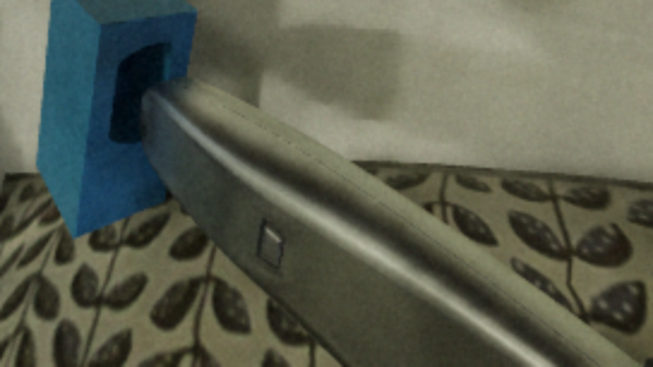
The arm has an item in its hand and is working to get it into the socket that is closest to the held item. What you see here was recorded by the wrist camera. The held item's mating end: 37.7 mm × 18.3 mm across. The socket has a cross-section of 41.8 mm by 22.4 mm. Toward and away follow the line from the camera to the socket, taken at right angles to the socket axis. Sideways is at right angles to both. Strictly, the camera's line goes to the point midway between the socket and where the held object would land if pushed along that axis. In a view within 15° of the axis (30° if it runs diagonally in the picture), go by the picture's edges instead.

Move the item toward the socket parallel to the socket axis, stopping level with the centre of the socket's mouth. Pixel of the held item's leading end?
(147, 102)

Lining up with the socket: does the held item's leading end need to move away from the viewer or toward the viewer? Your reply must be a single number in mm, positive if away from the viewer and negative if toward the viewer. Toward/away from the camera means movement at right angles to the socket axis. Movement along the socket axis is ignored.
-5.0

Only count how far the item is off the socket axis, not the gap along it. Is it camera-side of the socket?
No.

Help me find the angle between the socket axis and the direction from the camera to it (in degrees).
46.0°

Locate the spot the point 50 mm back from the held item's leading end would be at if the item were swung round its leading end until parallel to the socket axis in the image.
(232, 199)

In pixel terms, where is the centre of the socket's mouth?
(140, 95)

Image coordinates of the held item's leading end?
(150, 105)

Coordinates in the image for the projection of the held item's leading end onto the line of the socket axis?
(144, 99)

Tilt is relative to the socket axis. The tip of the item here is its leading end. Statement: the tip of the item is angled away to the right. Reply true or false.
false

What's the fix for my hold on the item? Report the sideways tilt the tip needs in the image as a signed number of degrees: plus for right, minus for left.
5.5°

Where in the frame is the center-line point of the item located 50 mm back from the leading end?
(243, 187)

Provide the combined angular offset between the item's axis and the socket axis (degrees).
5.5°
